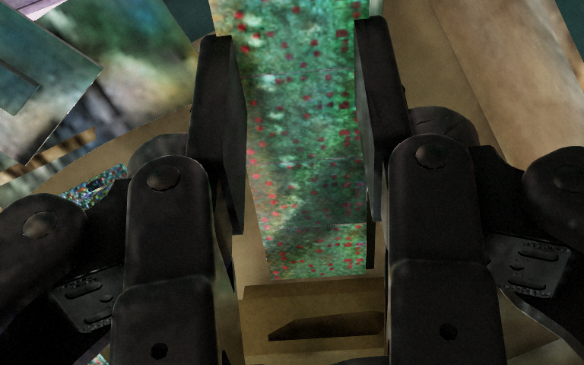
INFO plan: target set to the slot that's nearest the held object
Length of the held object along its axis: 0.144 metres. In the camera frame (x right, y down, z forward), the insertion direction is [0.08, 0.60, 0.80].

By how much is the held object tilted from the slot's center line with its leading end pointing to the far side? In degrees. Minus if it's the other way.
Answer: -3.2
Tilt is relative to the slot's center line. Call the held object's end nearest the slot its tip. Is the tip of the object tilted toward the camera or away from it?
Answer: toward
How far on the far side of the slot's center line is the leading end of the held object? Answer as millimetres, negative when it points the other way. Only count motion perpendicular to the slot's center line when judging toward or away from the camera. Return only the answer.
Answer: 17
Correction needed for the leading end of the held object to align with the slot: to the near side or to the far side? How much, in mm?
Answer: 17 mm to the near side
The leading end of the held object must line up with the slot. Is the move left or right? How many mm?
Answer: 0 mm
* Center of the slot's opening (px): [327, 325]
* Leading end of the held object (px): [322, 271]
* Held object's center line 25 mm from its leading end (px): [318, 227]
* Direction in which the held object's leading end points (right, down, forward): [0.09, 0.64, 0.76]
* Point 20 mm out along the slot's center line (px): [324, 297]
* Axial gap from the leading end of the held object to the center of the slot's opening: 3 mm
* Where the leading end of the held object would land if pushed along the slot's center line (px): [322, 276]
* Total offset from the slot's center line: 17 mm
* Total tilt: 3.2 deg
